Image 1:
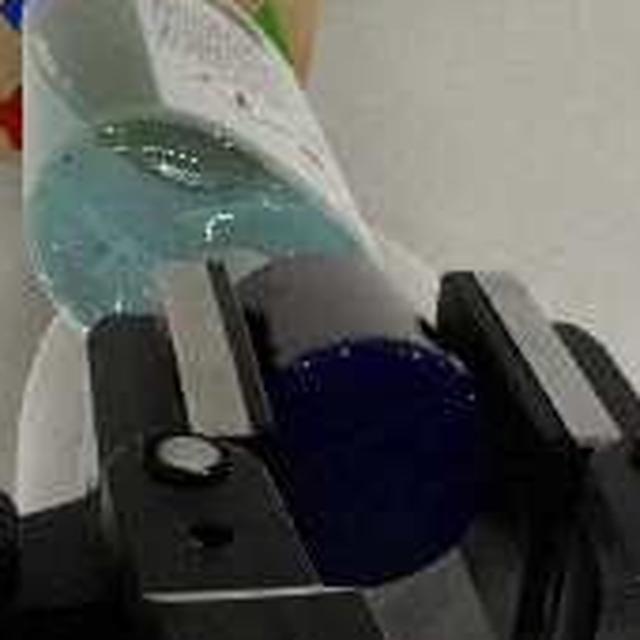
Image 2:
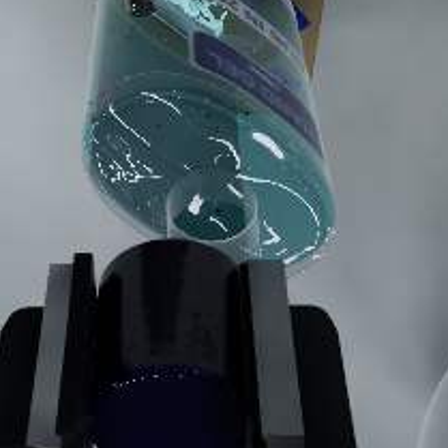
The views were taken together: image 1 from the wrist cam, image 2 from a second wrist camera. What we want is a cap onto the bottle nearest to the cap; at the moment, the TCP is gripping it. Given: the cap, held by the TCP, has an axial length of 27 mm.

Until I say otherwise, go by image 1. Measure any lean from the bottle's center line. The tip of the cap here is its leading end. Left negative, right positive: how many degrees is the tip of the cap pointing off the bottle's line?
-3°

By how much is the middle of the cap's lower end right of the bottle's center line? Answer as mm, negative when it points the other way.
7.2

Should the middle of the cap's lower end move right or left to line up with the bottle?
Left

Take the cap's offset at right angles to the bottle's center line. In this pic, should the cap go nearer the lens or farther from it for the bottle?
Farther

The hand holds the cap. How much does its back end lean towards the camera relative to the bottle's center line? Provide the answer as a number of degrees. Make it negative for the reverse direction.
6

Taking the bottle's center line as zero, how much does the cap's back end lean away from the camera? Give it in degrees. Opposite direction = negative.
-6
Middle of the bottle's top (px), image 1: x=225, y=310
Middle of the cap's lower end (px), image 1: x=311, y=362
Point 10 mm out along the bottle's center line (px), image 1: x=235, y=351
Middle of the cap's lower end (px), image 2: x=173, y=292
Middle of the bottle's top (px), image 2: x=210, y=205
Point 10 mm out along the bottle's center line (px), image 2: x=212, y=240
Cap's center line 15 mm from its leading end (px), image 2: x=172, y=365
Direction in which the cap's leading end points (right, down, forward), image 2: [0.06, -0.57, 0.82]
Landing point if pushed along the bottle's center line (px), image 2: x=173, y=222
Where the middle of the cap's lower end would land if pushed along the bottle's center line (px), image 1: x=284, y=283
